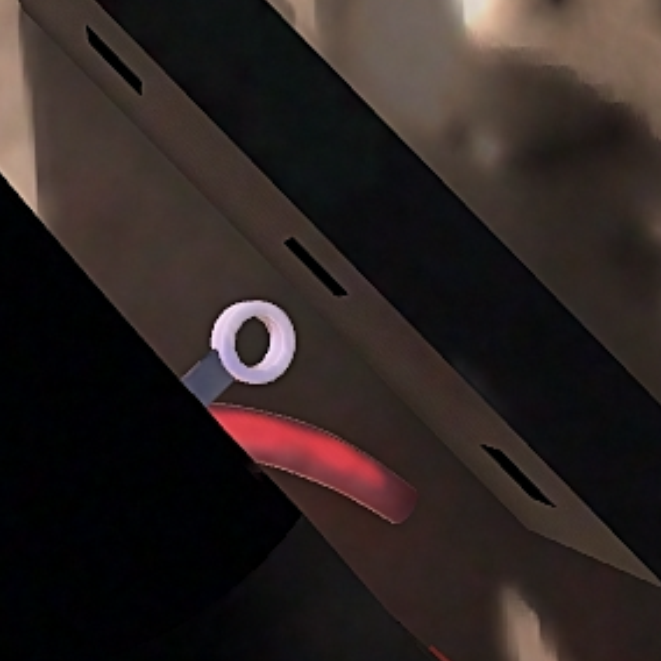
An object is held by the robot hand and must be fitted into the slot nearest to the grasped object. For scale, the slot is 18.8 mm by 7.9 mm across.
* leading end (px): (280, 314)
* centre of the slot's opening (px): (315, 267)
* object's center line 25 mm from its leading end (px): (200, 392)
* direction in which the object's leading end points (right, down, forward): [0.71, -0.66, 0.25]
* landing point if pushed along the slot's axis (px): (324, 270)

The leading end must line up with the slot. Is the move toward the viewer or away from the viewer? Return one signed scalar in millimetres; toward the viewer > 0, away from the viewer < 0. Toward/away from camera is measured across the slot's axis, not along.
-2.7

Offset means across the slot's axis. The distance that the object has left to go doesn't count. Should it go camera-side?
No.

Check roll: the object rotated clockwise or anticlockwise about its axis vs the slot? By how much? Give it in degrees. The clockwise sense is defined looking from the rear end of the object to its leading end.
clockwise, 12°

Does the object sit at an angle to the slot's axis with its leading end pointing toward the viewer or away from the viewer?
away

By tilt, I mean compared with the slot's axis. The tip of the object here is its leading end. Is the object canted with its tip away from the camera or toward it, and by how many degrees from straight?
Tip away from the camera, 4°
